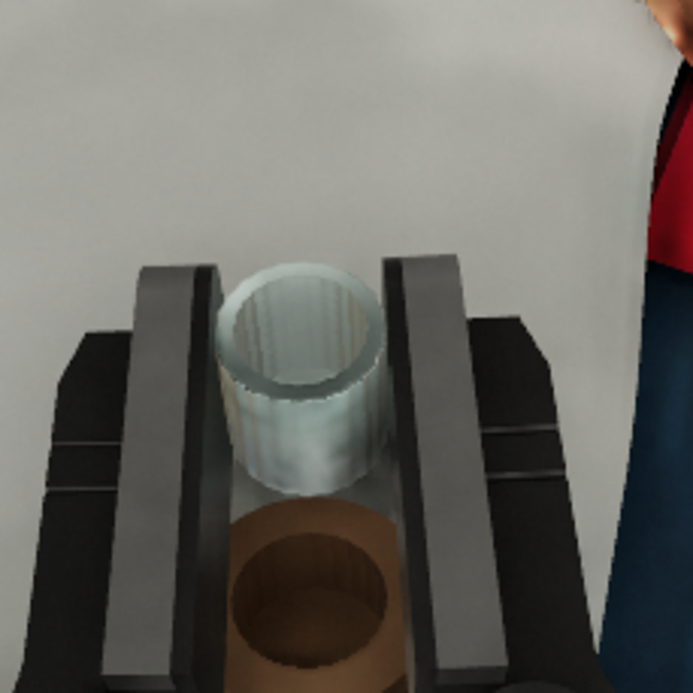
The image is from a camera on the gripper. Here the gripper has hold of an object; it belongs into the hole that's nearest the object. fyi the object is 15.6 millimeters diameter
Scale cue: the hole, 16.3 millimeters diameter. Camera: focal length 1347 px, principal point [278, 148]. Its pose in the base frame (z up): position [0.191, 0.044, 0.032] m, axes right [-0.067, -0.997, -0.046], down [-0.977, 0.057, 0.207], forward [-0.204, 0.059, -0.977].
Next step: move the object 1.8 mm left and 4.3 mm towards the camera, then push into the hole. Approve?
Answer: No. Tilt the object's back end 10 deg away from the camera, pivoting on its leading end. Then make that move, and push it straight in.
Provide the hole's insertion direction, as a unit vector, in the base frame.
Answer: [-0.91, 0.00, -0.42]
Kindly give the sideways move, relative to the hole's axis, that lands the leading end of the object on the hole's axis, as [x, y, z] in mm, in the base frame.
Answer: [-1.8, 1.5, 4.0]
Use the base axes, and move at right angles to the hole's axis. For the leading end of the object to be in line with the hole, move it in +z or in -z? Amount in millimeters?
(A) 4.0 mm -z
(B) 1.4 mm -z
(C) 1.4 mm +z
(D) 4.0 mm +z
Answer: D
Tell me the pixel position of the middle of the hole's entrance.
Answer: [308, 597]
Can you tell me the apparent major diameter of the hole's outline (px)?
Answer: 157 px
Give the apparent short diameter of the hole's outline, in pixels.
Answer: 134 px
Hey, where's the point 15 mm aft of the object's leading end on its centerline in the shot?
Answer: [300, 337]
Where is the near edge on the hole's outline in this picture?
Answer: [315, 668]
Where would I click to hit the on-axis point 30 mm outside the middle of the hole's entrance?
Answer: [286, 399]
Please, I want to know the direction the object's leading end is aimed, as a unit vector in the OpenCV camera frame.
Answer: [0.07, 0.69, 0.72]
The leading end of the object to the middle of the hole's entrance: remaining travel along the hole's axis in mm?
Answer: 21.0 mm
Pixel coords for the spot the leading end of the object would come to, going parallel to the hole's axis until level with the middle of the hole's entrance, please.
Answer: [322, 561]
